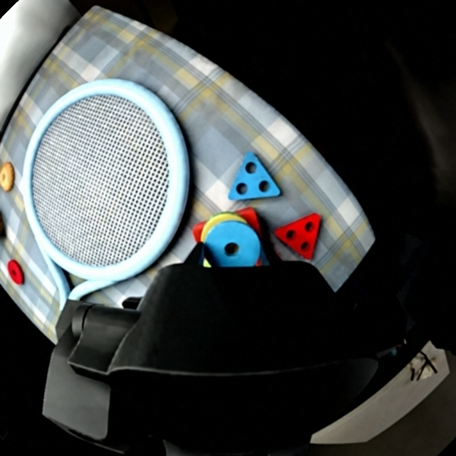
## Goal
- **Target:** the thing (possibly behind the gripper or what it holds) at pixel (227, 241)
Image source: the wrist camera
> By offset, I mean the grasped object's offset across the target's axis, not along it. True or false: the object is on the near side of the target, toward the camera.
False
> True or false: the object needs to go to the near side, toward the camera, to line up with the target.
True
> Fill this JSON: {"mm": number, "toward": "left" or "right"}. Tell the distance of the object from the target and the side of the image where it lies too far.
{"mm": 3, "toward": "right"}
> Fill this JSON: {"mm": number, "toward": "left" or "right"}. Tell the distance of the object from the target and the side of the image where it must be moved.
{"mm": 3, "toward": "left"}
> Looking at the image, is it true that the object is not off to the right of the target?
No
